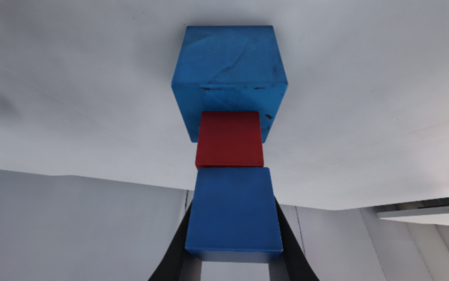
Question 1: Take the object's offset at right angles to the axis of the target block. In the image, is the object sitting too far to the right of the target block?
Yes
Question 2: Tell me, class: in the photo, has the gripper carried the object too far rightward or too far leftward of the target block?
It has carried it too far rightward.
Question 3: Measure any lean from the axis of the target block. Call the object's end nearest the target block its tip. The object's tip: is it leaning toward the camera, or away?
away
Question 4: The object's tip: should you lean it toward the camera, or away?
toward
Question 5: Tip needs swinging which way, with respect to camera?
Toward the camera.
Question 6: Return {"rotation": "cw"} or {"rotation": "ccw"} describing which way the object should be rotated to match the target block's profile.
{"rotation": "cw"}
